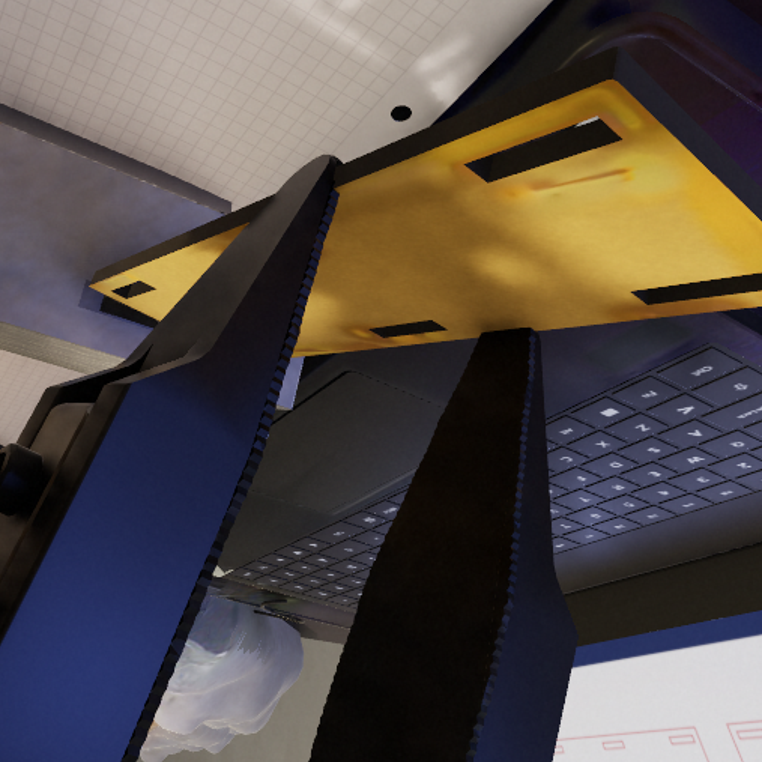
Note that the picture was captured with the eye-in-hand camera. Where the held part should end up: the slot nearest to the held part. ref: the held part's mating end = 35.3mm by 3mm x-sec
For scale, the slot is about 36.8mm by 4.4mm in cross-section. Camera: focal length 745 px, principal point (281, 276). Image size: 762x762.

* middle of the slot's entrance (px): (189, 328)
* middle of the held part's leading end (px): (173, 319)
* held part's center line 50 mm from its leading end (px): (335, 281)
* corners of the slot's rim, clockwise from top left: (106, 288), (271, 344), (266, 364), (99, 310)
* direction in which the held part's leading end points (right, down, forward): [-0.56, 0.15, 0.81]
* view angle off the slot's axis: 20°
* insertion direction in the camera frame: [-0.45, 0.13, 0.88]
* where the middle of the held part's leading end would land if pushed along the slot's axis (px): (163, 322)
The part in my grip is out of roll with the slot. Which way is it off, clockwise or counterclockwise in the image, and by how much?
Clockwise, by 6°.
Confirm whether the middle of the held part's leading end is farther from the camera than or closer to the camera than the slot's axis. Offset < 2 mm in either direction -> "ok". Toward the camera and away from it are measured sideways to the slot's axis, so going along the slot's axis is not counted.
closer
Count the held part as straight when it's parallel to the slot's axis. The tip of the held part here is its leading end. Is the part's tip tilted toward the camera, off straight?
Yes.
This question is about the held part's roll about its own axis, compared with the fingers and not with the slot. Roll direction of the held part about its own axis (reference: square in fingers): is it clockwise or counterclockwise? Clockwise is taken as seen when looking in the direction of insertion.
counterclockwise
